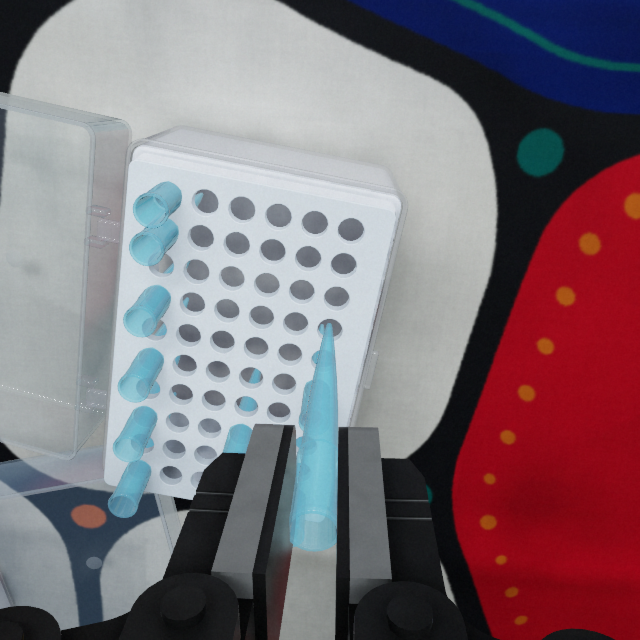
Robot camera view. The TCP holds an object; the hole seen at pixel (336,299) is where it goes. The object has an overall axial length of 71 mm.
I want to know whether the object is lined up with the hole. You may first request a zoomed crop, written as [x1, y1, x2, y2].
[240, 220, 410, 390]
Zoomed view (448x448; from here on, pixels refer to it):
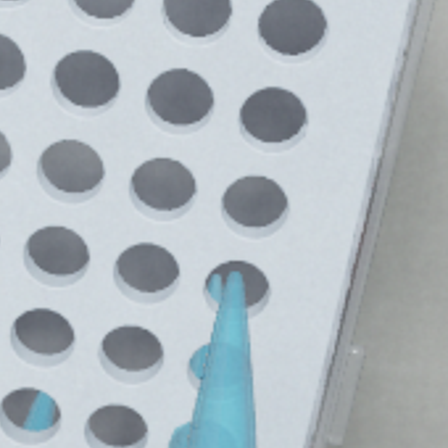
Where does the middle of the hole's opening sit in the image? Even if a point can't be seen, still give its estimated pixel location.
(254, 208)
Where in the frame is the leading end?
(235, 278)
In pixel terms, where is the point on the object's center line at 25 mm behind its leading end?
(223, 418)
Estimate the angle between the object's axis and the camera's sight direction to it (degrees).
28.4°
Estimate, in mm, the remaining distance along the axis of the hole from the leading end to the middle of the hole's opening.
29.4 mm
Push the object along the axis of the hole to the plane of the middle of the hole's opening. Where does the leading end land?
(241, 177)
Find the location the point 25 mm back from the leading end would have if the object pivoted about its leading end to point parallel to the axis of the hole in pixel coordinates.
(227, 393)
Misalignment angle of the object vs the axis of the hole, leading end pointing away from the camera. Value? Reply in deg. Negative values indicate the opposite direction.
-5.6
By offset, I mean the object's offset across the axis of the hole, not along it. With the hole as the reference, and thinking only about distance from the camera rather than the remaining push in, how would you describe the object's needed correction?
Further from the camera
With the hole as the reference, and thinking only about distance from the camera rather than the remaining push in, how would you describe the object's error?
Closer to the camera than the target
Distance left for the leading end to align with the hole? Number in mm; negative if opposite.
-1.6
